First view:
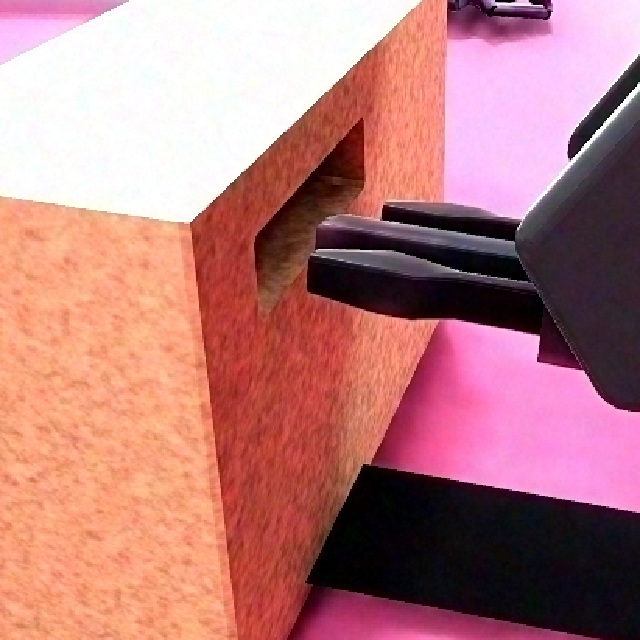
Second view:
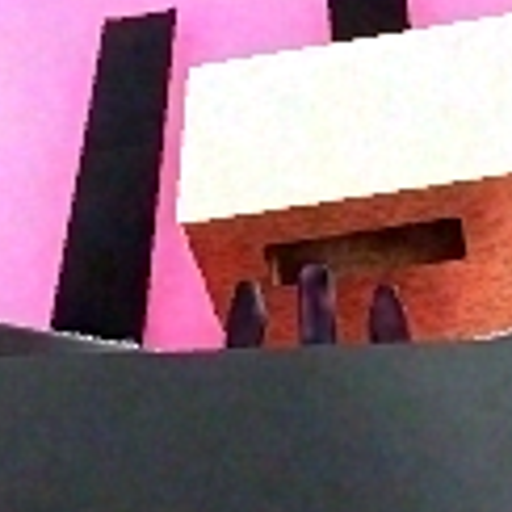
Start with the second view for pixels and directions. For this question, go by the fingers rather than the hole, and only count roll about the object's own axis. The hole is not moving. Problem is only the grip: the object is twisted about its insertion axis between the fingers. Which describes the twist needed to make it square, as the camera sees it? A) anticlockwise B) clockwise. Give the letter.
A
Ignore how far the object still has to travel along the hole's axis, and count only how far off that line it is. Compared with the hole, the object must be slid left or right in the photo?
Right
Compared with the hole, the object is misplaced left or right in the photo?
Left
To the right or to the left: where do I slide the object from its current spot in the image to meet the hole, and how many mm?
To the right, 6.1 mm
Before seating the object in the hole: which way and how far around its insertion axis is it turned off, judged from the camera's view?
clockwise 15°
